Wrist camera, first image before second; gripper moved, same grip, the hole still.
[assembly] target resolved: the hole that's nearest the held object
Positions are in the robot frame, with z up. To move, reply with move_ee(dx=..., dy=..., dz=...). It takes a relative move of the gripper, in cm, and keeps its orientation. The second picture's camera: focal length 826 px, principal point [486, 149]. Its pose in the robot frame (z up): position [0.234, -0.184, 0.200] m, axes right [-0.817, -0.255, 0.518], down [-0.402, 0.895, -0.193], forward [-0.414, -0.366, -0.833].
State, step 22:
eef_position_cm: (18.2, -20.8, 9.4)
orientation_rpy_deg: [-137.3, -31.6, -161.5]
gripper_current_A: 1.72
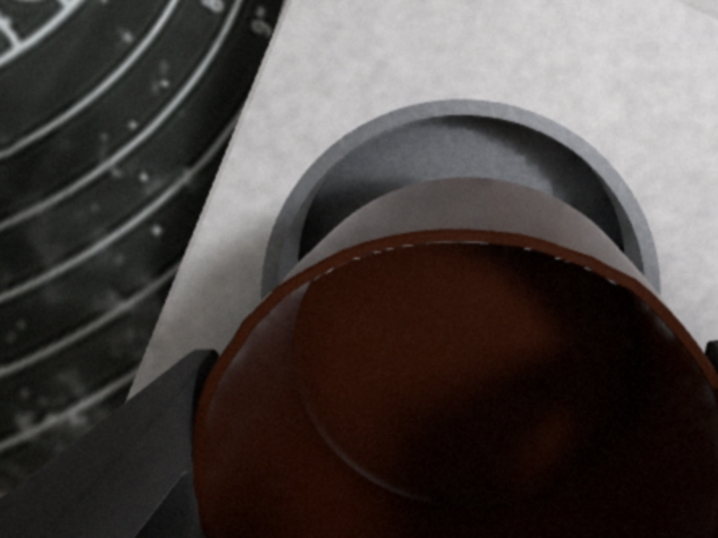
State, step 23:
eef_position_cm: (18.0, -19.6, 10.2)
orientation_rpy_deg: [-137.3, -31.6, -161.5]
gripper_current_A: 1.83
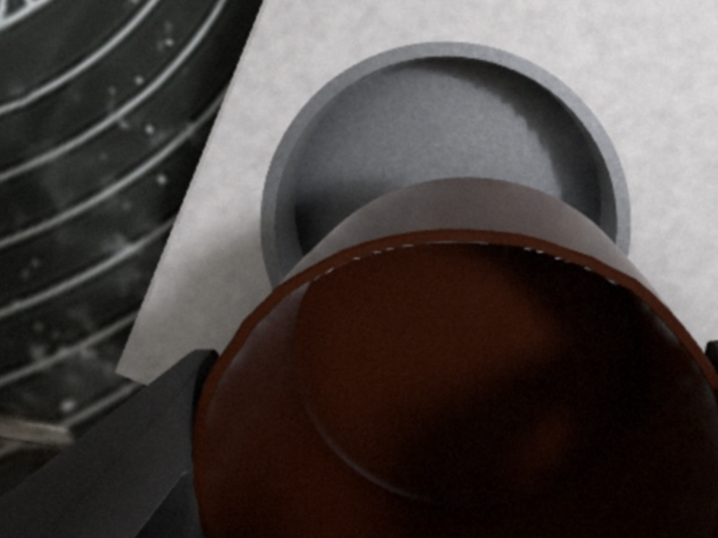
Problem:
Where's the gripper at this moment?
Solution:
(18.0, -19.6, 10.2)
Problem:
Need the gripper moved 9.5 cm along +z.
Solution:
move_ee(dx=0.0, dy=0.0, dz=9.5)
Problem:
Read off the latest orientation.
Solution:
[-137.3, -31.6, -161.5]
